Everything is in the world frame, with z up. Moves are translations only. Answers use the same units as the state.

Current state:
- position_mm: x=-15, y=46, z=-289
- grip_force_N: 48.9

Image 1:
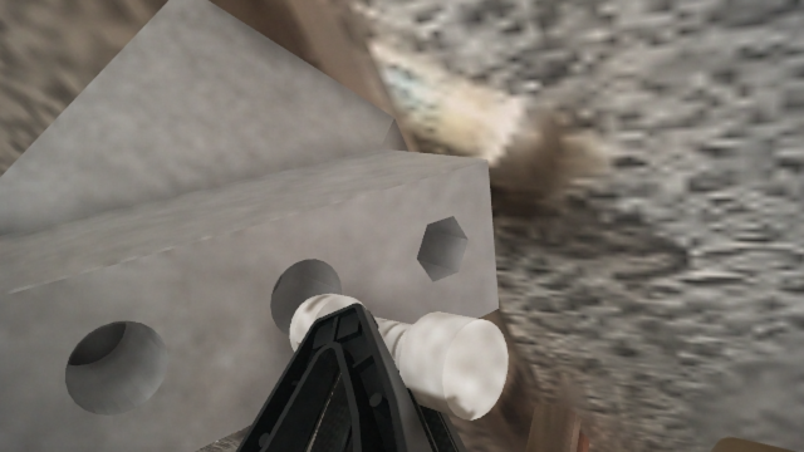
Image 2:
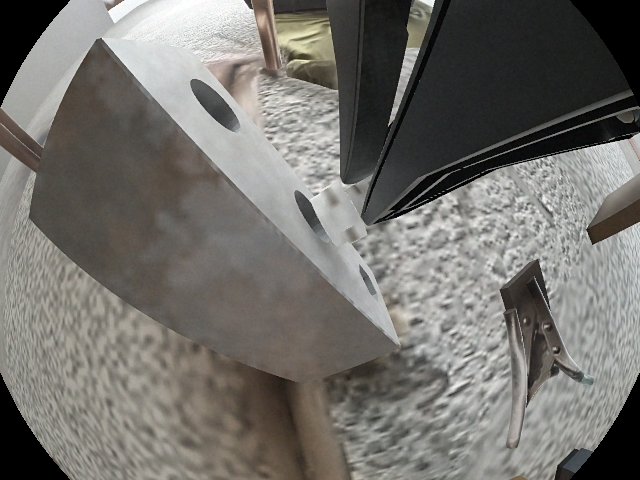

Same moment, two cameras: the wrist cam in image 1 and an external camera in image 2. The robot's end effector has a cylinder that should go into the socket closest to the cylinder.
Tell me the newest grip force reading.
48.9 N
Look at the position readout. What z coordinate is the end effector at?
-289
